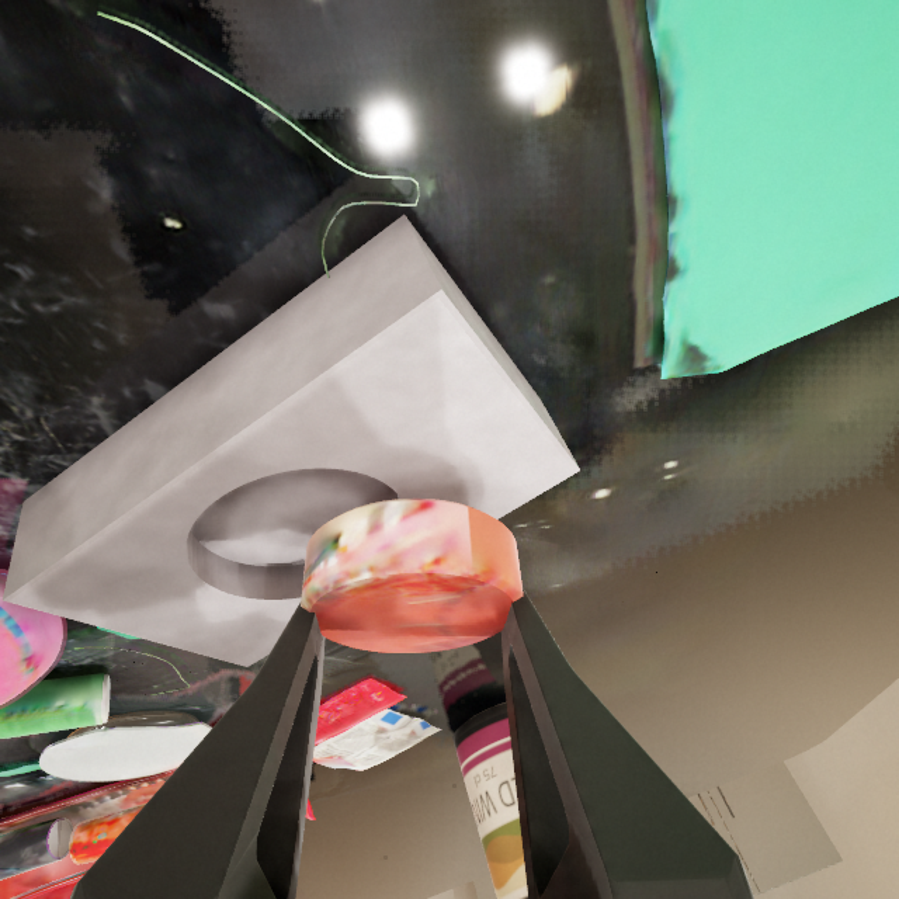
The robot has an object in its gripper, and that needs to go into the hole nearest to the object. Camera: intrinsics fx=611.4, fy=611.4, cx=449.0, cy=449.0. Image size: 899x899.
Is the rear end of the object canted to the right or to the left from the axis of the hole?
Left
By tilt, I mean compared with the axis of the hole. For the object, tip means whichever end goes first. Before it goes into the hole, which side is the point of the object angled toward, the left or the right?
It's angled toward the right.
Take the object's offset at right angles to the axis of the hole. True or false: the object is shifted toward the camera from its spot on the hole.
False
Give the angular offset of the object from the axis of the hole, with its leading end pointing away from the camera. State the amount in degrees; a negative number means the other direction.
-5
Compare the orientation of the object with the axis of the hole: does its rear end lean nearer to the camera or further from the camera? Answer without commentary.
Further
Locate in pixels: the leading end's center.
(412, 549)
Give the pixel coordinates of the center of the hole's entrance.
(303, 541)
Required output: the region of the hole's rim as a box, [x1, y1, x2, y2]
[186, 469, 406, 599]
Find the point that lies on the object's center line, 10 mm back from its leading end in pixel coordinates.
(413, 586)
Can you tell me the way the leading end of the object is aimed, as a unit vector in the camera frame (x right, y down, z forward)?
[-0.05, -0.80, 0.60]
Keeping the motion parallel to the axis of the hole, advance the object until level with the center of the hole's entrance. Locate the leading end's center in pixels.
(403, 520)
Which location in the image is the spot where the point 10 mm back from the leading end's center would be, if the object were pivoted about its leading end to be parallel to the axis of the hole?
(422, 583)
